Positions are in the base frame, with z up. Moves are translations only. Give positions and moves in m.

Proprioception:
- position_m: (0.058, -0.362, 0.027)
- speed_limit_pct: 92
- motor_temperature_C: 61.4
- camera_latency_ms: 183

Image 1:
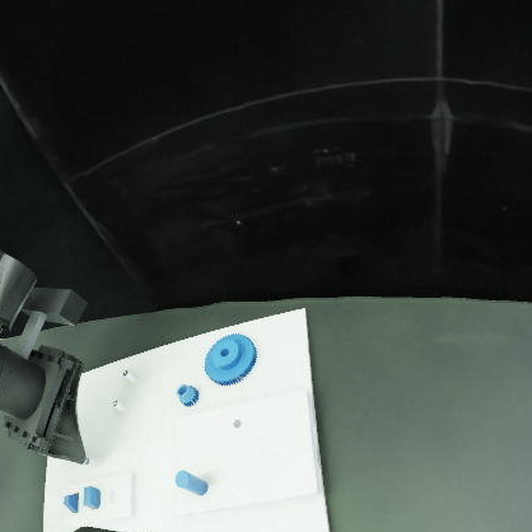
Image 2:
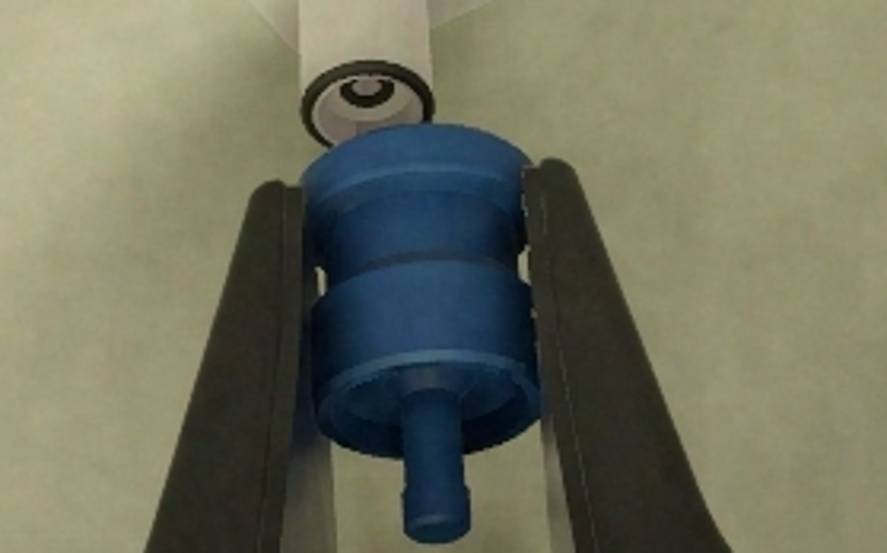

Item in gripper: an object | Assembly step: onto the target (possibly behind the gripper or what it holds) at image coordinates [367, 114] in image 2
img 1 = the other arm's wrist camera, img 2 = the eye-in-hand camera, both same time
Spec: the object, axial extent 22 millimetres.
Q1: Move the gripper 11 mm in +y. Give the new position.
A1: (0.058, -0.351, 0.027)
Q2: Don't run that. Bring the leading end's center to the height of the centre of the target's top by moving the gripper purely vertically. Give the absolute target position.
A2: (0.058, -0.362, 0.021)
